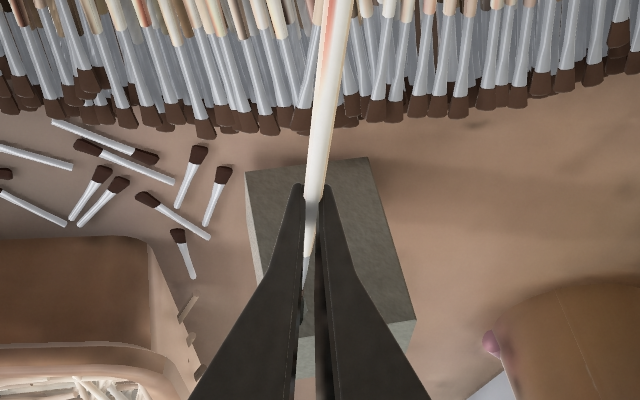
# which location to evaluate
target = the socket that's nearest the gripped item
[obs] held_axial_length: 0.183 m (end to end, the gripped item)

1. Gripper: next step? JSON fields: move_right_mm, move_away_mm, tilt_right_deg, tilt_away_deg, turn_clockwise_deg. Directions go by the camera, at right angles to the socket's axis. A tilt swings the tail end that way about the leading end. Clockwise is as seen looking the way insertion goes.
{"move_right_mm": -0.4, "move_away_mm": -2.5, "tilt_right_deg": -1, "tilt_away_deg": 13, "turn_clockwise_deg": 0}
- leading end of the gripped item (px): [300, 292]
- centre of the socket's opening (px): [297, 311]
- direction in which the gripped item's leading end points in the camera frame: [-0.06, 0.39, 0.92]
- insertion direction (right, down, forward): [-0.05, 0.58, 0.81]
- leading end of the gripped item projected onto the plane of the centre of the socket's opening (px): [299, 304]
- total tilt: 13 degrees
